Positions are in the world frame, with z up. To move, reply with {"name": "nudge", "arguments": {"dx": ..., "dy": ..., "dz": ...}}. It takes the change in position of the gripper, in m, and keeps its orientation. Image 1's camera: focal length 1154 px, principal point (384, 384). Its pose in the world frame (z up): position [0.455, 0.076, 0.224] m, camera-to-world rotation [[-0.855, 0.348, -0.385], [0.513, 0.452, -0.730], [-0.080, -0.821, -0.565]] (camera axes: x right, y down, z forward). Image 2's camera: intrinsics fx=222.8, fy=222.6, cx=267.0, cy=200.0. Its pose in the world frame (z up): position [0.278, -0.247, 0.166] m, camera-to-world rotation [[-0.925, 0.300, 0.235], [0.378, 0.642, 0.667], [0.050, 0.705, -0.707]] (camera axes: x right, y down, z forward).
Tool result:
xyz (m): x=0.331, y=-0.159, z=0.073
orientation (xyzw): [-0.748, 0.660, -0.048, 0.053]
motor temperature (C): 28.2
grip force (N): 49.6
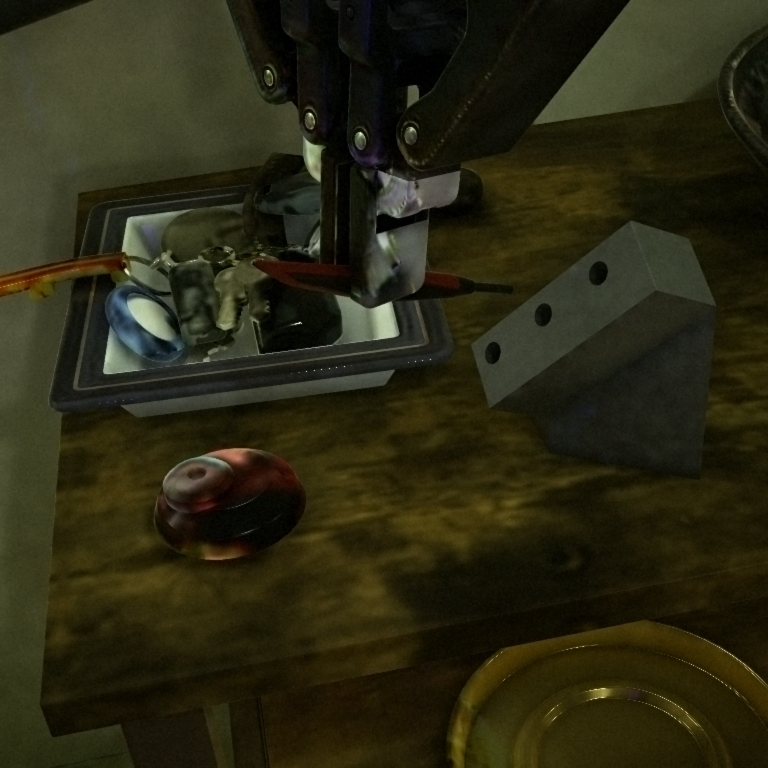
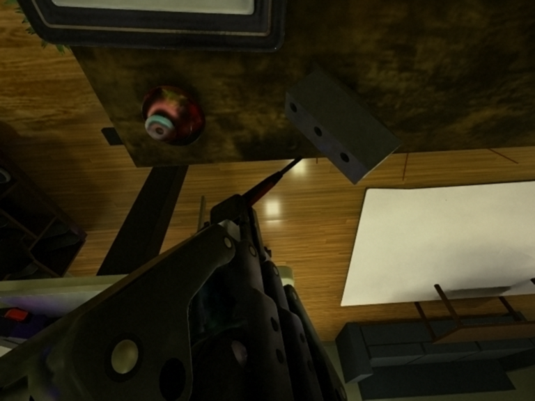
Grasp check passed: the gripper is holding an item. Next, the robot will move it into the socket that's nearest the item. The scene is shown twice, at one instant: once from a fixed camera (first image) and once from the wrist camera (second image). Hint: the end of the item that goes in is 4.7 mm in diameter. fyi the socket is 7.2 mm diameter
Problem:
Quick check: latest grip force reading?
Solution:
49.6 N
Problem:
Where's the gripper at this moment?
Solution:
x=0.331, y=-0.159, z=0.073
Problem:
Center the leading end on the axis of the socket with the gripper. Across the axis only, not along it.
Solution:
{"name": "nudge", "arguments": {"dx": 0.003, "dy": -0.003, "dz": -0.005}}
